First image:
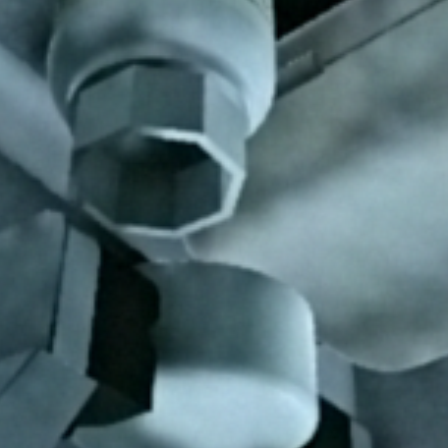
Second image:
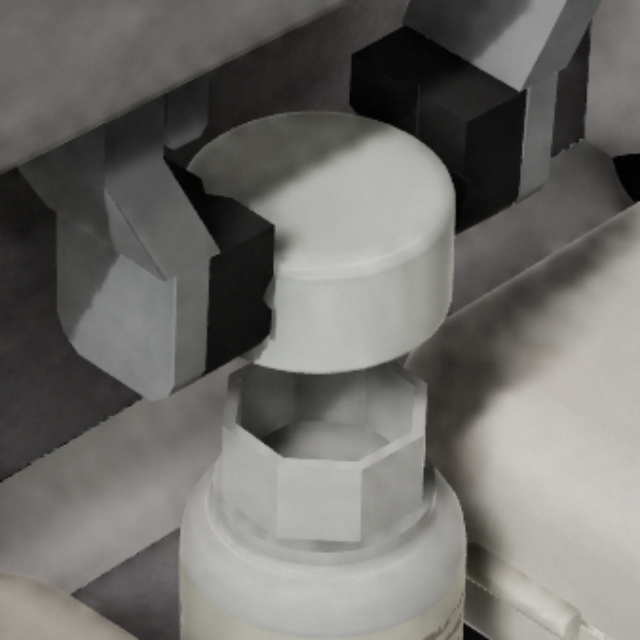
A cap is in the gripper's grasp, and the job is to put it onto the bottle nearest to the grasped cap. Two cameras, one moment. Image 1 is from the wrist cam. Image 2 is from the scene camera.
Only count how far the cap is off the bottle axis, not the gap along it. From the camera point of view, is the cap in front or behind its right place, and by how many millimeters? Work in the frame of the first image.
Behind, 1.7 mm
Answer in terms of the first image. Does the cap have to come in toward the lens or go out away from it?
in
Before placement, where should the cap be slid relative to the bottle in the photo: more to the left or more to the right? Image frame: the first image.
It should be slid more to the left.
